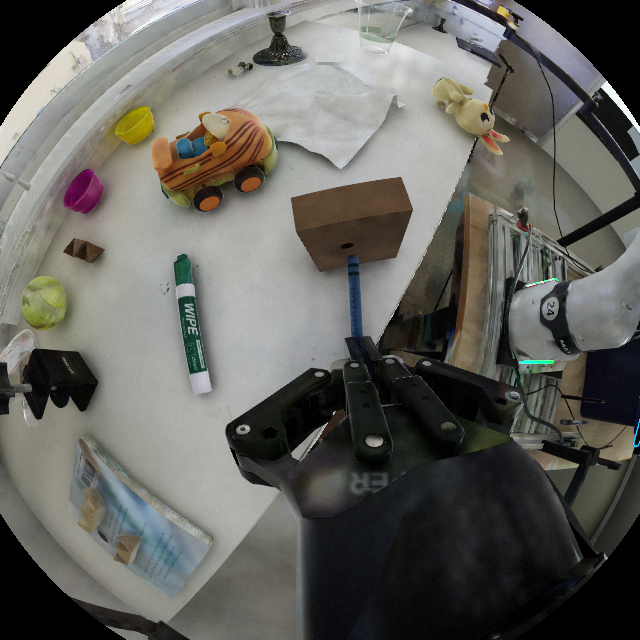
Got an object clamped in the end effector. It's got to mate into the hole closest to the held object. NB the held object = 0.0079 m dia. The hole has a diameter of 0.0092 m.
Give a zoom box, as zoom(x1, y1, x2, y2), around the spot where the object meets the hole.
zoom(310, 210, 410, 310)
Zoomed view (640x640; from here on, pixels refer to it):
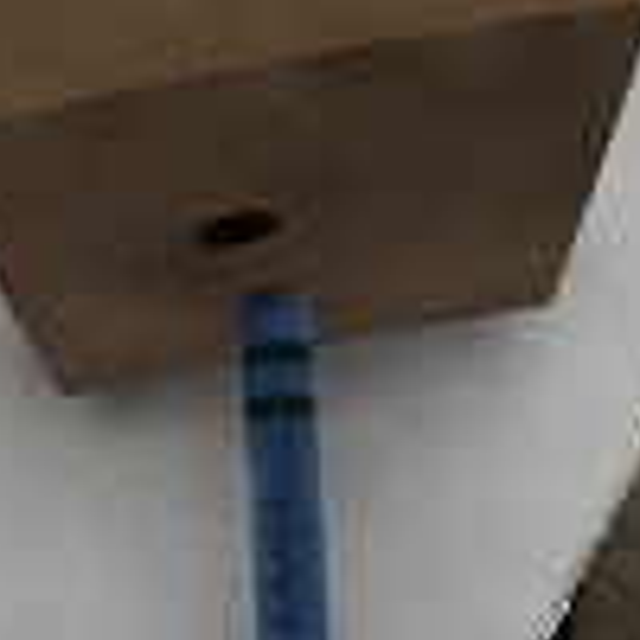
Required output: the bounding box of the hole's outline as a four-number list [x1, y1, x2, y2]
[194, 210, 280, 247]
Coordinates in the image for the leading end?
(272, 294)
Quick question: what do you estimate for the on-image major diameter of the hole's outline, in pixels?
88
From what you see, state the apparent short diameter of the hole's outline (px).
33
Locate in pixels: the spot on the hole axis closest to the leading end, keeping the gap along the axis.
(247, 273)
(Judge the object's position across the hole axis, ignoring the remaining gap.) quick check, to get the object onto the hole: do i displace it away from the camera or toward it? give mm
toward the camera, 8 mm
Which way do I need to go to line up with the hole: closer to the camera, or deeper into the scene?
Closer to the camera.
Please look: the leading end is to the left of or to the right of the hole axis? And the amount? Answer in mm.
2 mm right
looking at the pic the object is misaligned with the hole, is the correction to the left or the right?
to the left
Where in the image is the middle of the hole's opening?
(237, 229)
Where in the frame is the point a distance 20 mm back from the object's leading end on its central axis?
(284, 475)
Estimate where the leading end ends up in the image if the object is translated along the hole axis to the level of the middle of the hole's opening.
(262, 251)
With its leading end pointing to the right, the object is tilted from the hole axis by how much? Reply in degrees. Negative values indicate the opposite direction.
8
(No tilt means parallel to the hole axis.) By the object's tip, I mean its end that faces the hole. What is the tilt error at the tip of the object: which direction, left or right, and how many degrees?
Right, 8°
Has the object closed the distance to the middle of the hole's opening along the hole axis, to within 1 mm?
No
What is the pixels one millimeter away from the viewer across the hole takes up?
3.6
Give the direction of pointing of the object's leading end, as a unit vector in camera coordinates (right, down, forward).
[-0.04, -1.00, 0.04]
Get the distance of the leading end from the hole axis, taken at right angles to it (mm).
8
